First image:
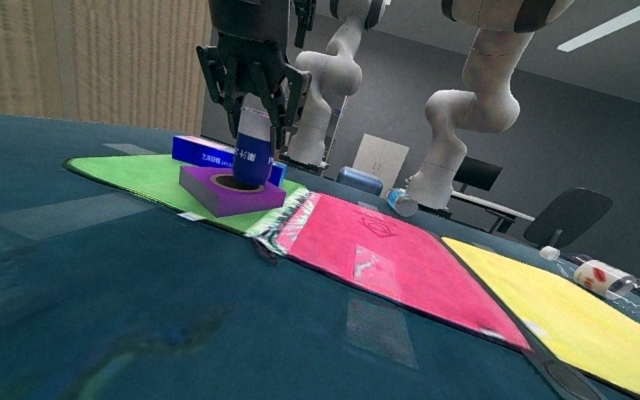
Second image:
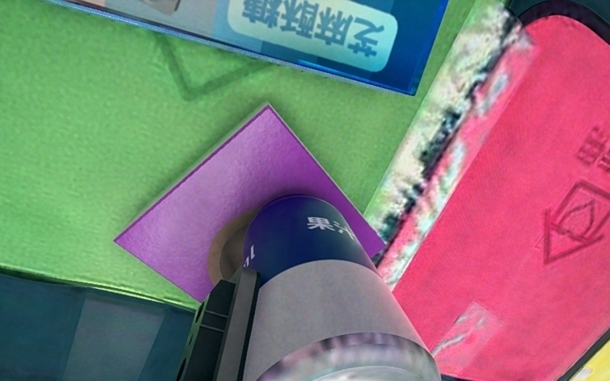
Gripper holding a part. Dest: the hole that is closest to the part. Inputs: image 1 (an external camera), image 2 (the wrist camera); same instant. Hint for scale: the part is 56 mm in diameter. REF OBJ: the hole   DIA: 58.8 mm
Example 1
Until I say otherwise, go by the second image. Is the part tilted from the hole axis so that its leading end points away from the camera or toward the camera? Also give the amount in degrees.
0°

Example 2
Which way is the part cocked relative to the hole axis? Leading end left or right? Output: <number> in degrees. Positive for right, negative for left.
0

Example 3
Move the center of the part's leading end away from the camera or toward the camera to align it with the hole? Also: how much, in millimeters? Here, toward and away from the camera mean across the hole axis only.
17.4 mm away
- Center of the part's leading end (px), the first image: (249, 179)
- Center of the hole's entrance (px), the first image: (238, 182)
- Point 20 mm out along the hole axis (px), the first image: (240, 169)
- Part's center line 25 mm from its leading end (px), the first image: (253, 164)
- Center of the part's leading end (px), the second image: (294, 234)
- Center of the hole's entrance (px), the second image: (271, 262)
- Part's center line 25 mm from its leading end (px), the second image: (301, 259)
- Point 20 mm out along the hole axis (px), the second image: (273, 285)
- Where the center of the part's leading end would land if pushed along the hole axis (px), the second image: (294, 232)
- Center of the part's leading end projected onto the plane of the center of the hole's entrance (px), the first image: (249, 180)

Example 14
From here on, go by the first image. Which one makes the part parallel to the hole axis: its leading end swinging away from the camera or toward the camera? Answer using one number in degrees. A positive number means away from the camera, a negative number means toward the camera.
0
